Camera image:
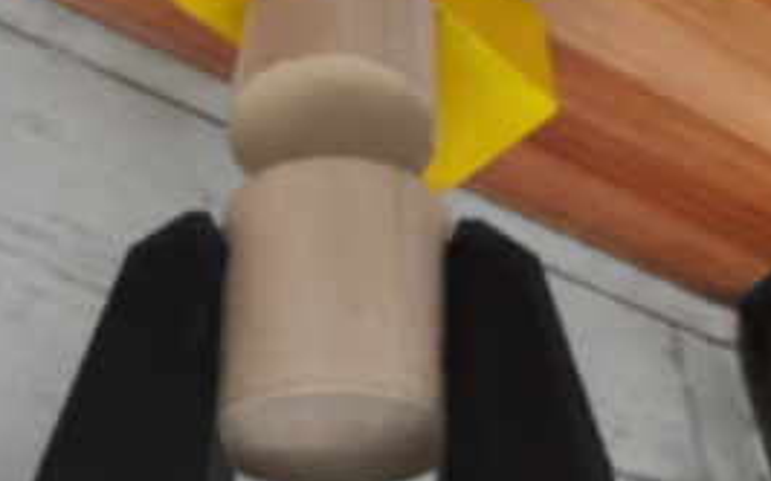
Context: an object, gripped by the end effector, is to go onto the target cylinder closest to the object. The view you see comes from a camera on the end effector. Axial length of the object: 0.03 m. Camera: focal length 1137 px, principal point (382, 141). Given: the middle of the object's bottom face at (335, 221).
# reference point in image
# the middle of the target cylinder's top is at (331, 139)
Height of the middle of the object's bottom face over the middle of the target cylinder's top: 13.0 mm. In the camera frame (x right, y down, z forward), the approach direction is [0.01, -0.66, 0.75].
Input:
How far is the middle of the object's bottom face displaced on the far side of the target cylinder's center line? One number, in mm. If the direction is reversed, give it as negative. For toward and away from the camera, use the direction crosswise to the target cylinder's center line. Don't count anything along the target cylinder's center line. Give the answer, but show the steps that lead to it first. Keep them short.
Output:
Leading end at (335, 221), target cylinder at (331, 139)
Gap along the axis ≈ 13.0 mm
Pushed straight on, it lands at (340, 153)
Its miss has a component of 14.1 px further from the camera
Scale that way ≈ 5.49 px/mm
Offset = 14.1 / 5.49 = 2.6 mm
Answer: 2.6
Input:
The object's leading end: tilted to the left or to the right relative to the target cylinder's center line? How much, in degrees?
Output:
2 degrees left
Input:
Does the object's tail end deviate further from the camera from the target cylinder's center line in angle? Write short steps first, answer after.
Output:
If it were straight, the object would be seen about 46° from end-on
It's seen about 57° from end-on
Its tail end leans 57 - 46 = 11° further from the camera, so its leading end points nearer to the camera
Answer: Yes
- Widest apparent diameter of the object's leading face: 228 px
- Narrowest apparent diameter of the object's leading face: 125 px
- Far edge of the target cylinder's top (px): (326, 213)
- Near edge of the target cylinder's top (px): (337, 54)
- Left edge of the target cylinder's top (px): (225, 131)
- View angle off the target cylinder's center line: 41 degrees
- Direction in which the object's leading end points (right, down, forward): [-0.01, -0.80, 0.61]
